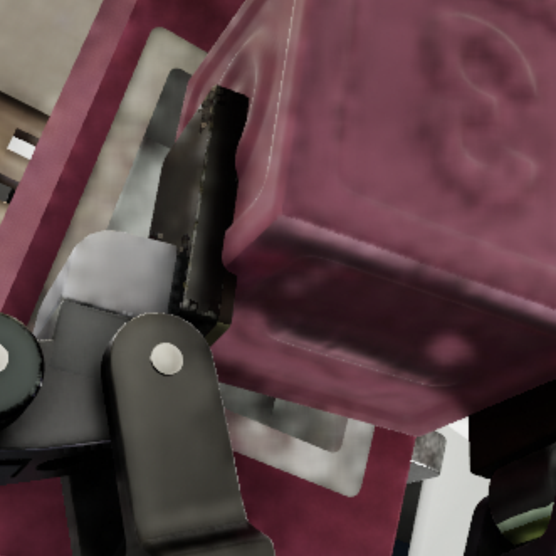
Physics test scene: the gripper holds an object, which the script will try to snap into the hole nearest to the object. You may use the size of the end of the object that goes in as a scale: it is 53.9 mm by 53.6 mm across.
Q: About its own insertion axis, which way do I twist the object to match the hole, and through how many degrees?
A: Clockwise, through 5 degrees.
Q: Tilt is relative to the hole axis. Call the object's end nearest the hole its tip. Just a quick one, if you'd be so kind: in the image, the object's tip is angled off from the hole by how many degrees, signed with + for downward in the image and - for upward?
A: +9°
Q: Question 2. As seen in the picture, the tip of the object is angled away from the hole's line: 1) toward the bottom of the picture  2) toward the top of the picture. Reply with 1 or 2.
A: 1
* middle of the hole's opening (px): [254, 257]
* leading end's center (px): [297, 255]
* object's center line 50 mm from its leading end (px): [462, 122]
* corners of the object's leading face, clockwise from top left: [185, 81], [430, 177], [417, 440], [123, 358]
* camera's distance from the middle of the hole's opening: 18.3 cm
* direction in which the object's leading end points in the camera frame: [-0.47, 0.43, 0.77]
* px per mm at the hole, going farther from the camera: 4.6
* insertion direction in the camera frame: [-0.53, 0.29, 0.80]
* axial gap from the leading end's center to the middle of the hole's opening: 12.8 mm
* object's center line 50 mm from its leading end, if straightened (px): [487, 175]
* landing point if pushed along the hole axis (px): [262, 270]
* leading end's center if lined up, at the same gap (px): [289, 241]
